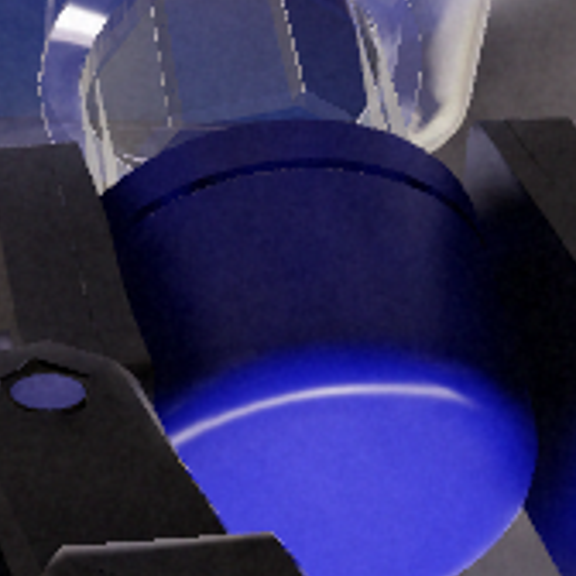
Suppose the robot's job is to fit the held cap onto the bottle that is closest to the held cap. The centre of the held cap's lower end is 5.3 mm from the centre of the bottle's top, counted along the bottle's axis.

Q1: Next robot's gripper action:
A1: Swing the held cap's tail end 10° towards the camera, pivoting on its leading end. Then guide it straight on.
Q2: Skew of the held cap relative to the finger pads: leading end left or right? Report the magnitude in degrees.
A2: 0°
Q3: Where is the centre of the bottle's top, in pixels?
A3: (259, 232)
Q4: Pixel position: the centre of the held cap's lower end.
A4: (267, 272)
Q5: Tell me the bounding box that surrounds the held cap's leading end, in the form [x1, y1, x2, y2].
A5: [57, 118, 478, 407]
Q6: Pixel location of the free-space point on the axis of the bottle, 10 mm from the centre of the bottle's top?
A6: (275, 312)
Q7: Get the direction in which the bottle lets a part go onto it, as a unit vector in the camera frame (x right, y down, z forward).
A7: [0.02, -0.59, 0.81]
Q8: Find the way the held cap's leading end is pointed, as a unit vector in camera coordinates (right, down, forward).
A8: [-0.05, -0.71, 0.70]
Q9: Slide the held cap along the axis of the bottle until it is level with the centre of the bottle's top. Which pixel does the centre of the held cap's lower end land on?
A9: (258, 230)
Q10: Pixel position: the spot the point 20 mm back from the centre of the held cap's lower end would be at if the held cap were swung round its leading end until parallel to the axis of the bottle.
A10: (302, 450)
